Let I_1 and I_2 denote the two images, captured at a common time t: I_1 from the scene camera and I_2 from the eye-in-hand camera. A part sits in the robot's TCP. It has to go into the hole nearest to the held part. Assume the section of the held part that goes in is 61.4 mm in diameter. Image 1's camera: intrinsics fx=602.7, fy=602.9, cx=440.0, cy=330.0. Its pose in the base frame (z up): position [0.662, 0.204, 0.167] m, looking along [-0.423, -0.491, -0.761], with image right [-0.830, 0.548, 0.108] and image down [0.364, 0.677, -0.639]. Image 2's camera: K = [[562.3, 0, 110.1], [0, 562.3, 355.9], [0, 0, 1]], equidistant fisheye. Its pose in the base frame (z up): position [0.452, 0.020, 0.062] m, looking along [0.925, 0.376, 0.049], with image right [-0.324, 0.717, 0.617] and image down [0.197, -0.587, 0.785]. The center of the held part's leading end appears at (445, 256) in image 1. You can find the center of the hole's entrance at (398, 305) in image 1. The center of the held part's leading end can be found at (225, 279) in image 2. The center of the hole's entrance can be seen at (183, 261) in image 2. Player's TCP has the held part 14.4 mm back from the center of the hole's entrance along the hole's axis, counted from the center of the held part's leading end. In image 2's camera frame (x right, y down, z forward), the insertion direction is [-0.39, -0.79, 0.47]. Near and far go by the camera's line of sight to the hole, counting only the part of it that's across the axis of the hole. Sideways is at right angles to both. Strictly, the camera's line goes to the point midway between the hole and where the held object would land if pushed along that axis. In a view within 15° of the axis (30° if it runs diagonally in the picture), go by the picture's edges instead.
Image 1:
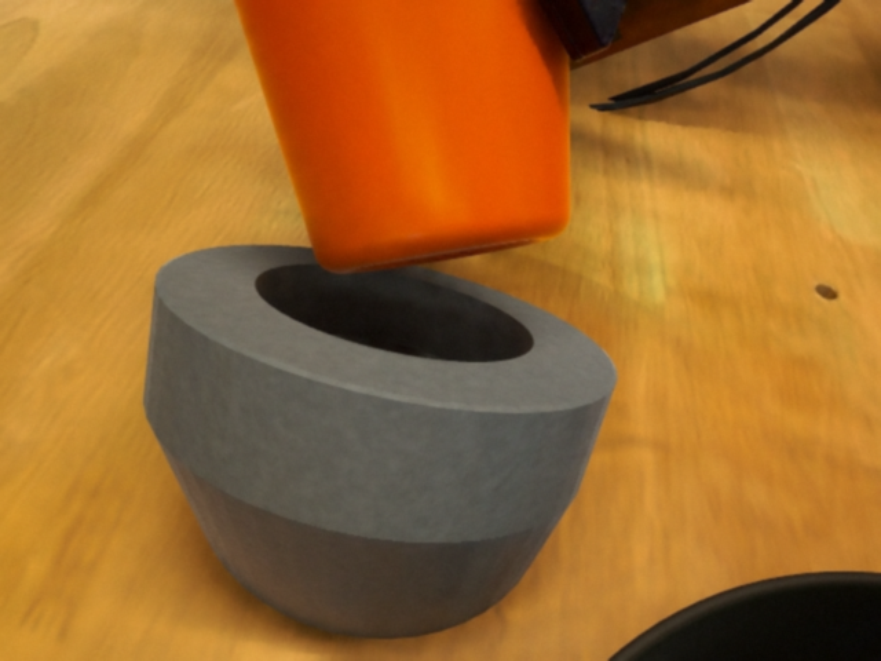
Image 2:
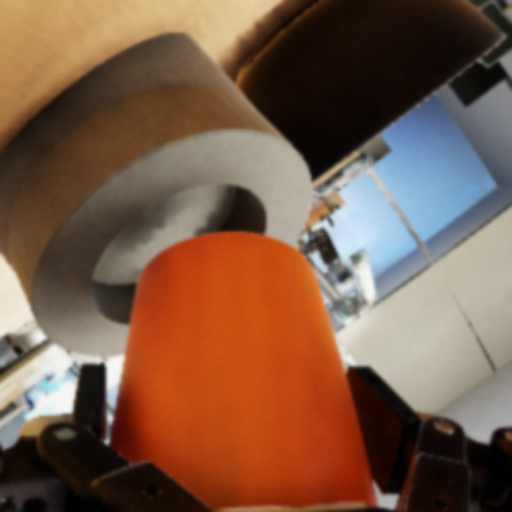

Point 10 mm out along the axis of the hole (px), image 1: (407, 264)
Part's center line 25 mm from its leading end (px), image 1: (427, 145)
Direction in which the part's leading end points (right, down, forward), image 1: [0.16, 0.98, 0.08]
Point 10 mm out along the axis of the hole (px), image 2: (197, 283)
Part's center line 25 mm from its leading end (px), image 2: (230, 350)
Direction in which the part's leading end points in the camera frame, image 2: [0.04, -0.91, 0.41]
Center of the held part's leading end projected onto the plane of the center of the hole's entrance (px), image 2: (204, 248)
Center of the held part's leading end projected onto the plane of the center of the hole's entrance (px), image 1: (430, 316)
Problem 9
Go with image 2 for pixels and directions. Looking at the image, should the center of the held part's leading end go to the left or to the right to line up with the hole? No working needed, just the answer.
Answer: Left
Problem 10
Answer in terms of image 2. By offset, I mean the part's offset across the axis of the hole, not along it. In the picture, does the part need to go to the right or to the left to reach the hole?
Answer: It needs to go to the left.
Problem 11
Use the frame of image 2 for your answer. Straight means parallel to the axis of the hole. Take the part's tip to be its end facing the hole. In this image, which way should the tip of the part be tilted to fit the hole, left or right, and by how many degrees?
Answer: Left, 25.2 degrees
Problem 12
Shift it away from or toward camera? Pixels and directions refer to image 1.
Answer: Away
